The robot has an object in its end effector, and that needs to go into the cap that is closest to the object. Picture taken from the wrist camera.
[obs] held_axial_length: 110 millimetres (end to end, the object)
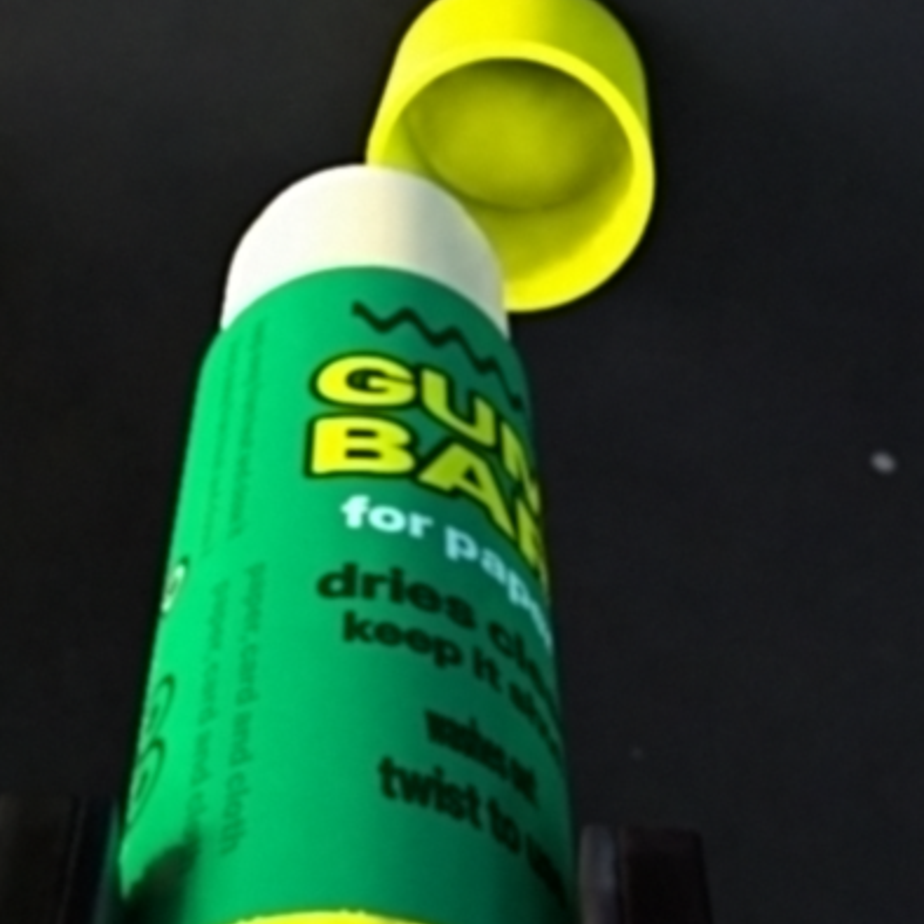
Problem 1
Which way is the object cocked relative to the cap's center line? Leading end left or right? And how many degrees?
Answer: Left, 6 degrees
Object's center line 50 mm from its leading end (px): (356, 607)
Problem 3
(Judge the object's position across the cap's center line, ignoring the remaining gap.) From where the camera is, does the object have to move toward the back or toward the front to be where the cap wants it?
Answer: front
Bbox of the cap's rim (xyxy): [381, 55, 638, 298]
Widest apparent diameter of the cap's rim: 258 px
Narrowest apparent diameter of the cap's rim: 236 px
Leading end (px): (367, 274)
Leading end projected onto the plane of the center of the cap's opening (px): (386, 204)
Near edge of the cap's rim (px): (532, 57)
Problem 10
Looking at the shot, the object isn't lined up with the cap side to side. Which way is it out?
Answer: Left
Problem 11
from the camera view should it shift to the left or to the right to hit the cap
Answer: to the right
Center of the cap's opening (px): (508, 178)
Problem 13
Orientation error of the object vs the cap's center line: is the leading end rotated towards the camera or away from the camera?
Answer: Towards
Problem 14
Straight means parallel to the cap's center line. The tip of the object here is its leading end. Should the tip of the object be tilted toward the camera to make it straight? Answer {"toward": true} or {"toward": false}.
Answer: {"toward": false}
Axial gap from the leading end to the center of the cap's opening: 18.4 mm
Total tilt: 8 degrees
